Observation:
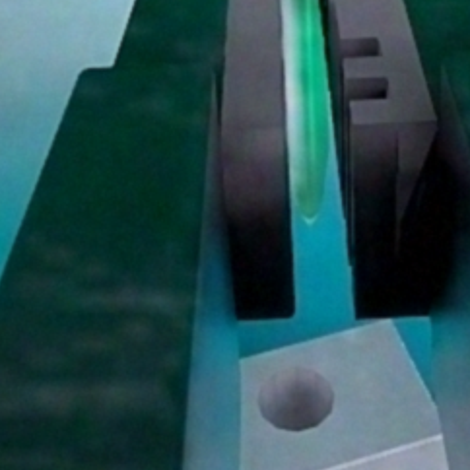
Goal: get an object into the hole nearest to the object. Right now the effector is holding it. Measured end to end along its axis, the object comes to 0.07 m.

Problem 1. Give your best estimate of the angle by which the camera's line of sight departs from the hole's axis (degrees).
39
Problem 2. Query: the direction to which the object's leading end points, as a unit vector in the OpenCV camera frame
[0.04, 0.94, 0.35]
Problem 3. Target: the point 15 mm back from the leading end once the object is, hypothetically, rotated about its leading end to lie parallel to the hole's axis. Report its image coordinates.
(305, 115)
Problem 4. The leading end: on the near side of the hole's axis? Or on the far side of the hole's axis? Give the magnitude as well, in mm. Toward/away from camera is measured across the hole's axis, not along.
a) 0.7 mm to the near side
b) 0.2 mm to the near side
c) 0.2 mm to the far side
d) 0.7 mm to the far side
a
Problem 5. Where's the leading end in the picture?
(310, 228)
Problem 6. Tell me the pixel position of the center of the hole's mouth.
(296, 398)
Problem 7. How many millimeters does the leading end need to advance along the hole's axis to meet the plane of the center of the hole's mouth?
28.2 mm
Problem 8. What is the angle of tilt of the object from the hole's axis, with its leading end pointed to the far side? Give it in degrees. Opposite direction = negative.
-10
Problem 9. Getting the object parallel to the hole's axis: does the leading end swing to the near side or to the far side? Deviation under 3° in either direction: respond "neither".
Far side
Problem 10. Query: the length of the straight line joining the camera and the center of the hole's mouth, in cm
13.1 cm
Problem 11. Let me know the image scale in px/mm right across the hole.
8.1
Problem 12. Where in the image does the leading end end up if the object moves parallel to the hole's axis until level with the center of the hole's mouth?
(318, 401)
